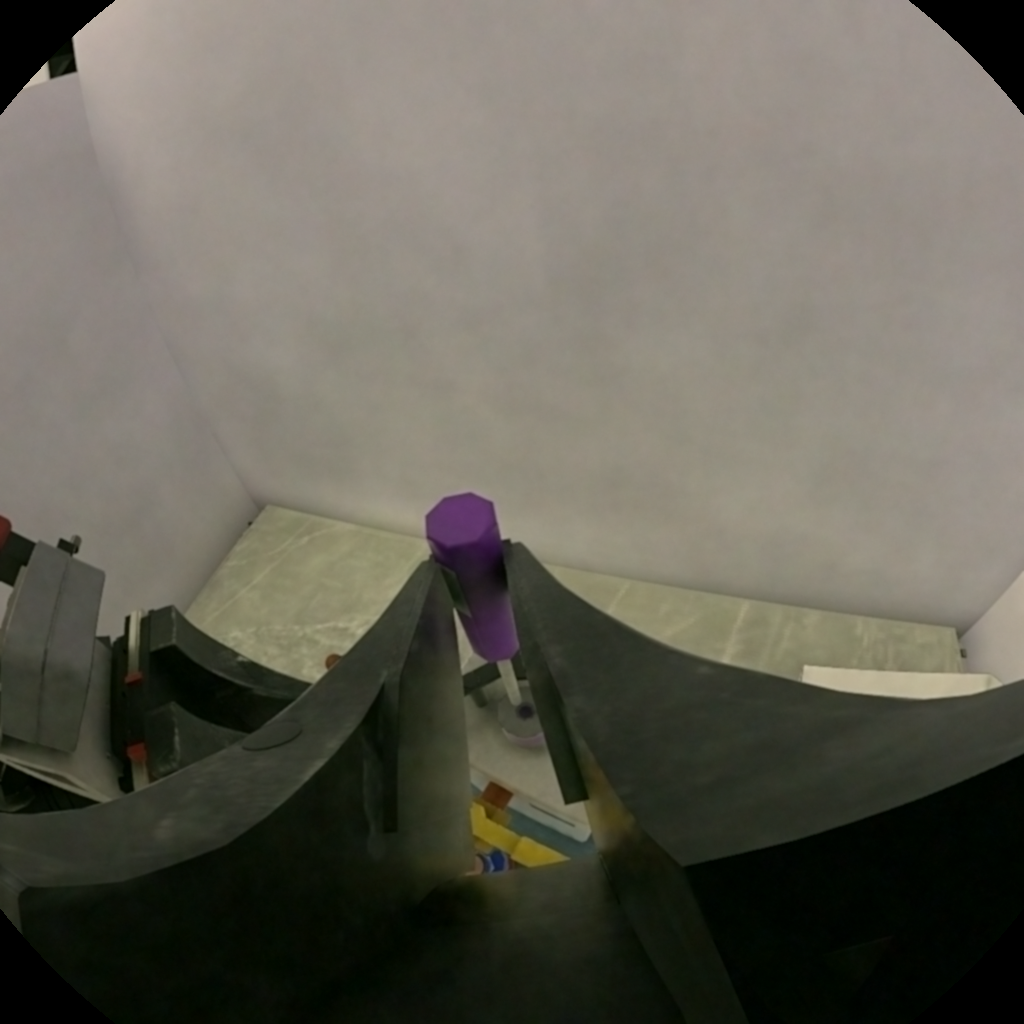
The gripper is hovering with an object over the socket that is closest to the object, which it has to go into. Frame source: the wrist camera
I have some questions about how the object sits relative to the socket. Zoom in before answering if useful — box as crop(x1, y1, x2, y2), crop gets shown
crop(470, 650, 570, 750)
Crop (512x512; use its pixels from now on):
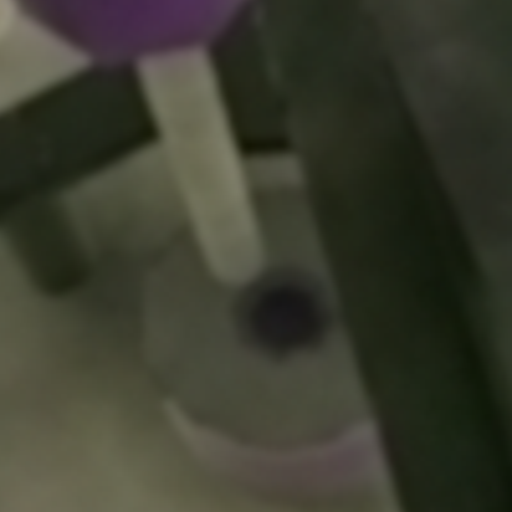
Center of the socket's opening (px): (283, 313)
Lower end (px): (240, 271)
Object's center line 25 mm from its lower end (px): (211, 181)
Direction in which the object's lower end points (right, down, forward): [0.11, 0.67, 0.73]
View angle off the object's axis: 19°
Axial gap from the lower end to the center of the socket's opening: 8.4 mm
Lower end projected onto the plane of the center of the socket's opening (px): (251, 300)
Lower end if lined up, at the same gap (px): (273, 284)
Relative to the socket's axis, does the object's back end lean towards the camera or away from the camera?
Towards
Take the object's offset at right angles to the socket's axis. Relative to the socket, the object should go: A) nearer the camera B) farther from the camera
A
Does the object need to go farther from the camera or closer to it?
Closer to the camera, by 2.3 mm.
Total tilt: 3°
